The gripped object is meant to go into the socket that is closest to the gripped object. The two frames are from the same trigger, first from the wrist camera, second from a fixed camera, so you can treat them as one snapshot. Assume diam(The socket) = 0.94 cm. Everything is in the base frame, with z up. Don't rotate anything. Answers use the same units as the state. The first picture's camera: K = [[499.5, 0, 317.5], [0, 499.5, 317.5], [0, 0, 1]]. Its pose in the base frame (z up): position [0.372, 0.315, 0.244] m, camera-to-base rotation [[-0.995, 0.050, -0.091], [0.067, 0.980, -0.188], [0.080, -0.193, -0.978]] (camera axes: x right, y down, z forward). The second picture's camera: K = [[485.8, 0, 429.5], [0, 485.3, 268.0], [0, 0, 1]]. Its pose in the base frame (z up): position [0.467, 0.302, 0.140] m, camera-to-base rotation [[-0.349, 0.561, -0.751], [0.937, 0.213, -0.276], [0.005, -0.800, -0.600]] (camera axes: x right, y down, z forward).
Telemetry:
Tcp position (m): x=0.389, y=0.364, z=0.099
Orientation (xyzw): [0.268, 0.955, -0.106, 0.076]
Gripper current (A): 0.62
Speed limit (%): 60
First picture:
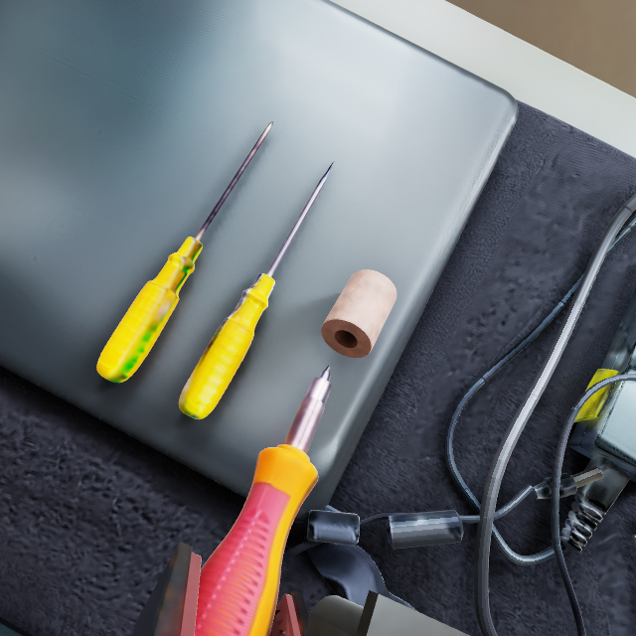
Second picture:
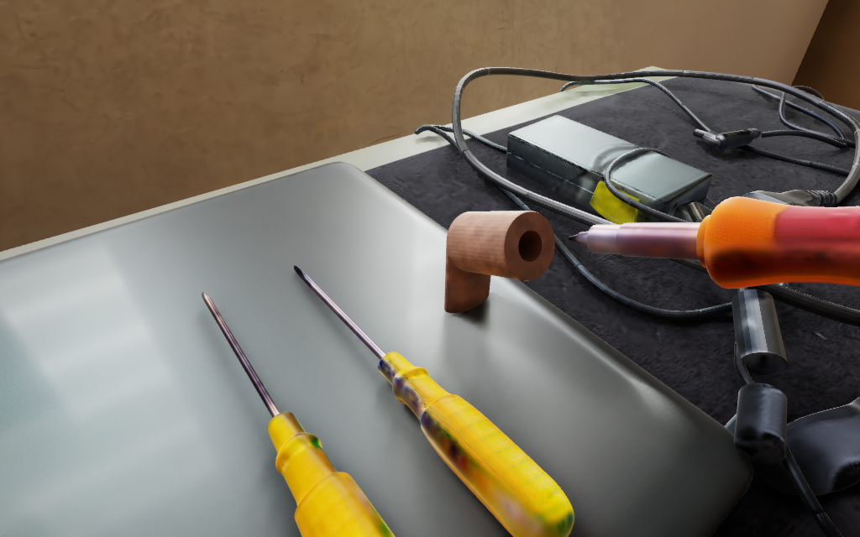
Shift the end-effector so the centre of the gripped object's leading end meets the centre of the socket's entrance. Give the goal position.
x=0.381, y=0.353, z=0.089
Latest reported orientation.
[0.268, 0.955, -0.106, 0.076]
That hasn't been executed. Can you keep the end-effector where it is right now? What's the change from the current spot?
x=0.000, y=0.000, z=0.000
